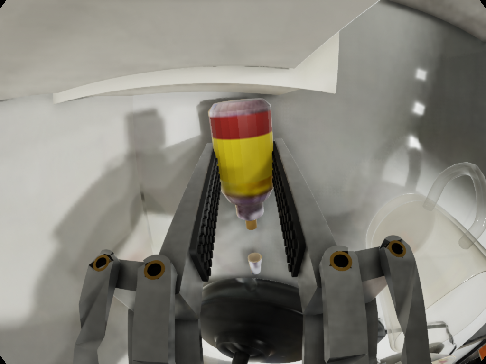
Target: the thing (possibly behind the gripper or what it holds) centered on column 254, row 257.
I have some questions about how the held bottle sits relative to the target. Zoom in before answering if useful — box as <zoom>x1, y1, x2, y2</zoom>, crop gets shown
<zoom>200, 170, 300, 270</zoom>
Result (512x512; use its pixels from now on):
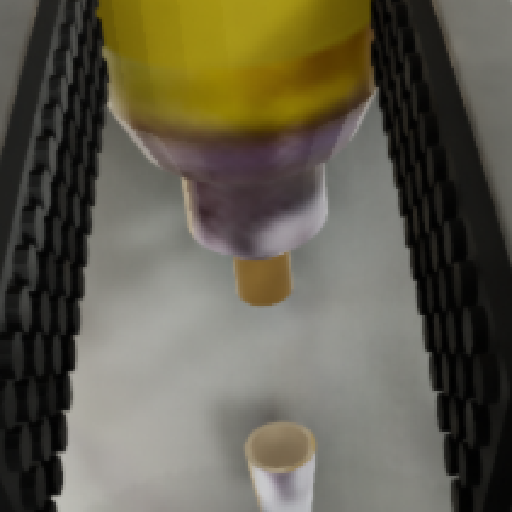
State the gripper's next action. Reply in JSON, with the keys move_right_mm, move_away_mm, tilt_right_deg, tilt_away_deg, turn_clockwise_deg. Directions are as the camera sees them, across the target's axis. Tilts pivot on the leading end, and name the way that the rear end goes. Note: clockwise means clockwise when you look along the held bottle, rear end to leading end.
{"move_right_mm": 0.2, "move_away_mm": -0.2, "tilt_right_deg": 0, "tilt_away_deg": 1, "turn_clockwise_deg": 0}
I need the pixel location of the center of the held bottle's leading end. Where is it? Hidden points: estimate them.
(264, 288)
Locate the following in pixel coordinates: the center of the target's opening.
(280, 446)
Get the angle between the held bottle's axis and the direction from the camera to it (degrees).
52
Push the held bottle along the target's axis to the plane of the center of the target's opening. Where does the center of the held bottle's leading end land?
(278, 446)
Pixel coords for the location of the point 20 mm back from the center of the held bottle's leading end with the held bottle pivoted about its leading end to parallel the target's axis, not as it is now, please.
(252, 158)
